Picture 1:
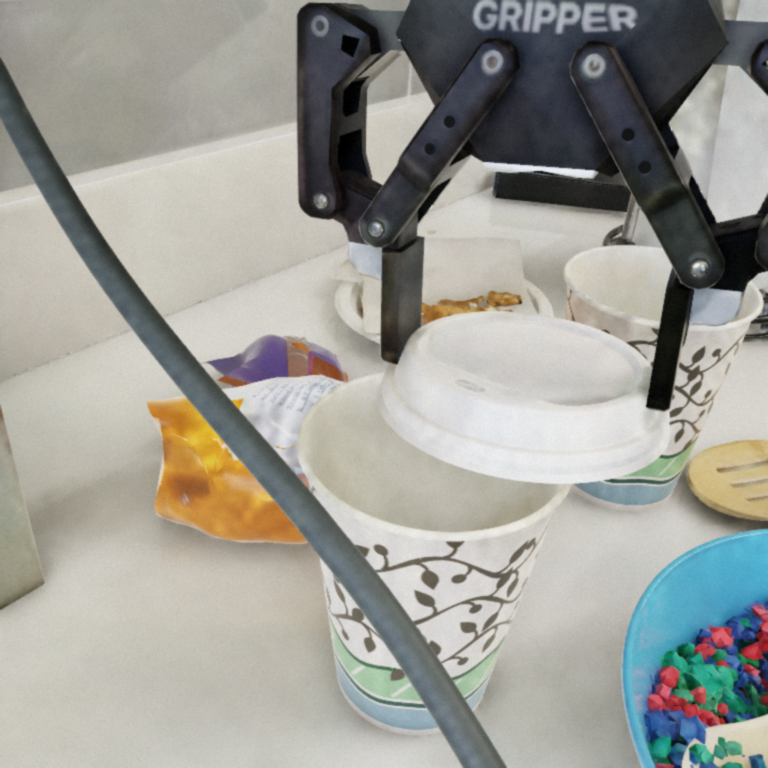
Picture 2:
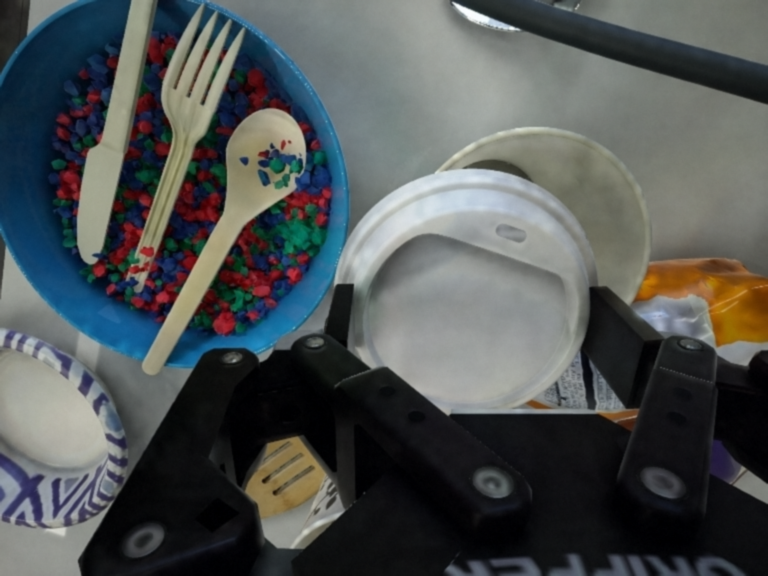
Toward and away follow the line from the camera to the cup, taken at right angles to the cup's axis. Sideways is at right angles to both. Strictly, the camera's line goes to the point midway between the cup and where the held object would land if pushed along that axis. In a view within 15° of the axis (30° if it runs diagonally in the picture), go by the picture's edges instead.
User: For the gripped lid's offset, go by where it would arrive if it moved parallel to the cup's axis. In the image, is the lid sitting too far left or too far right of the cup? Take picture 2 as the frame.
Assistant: Left

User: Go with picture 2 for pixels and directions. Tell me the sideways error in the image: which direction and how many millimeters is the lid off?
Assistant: Left, 27 mm

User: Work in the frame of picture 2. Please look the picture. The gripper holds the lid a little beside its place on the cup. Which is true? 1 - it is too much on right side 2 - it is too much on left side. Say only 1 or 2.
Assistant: 2

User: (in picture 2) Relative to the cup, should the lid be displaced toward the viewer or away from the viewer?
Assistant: Toward the viewer

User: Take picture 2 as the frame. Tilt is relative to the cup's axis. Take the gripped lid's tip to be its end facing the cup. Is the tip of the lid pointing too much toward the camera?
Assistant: Yes
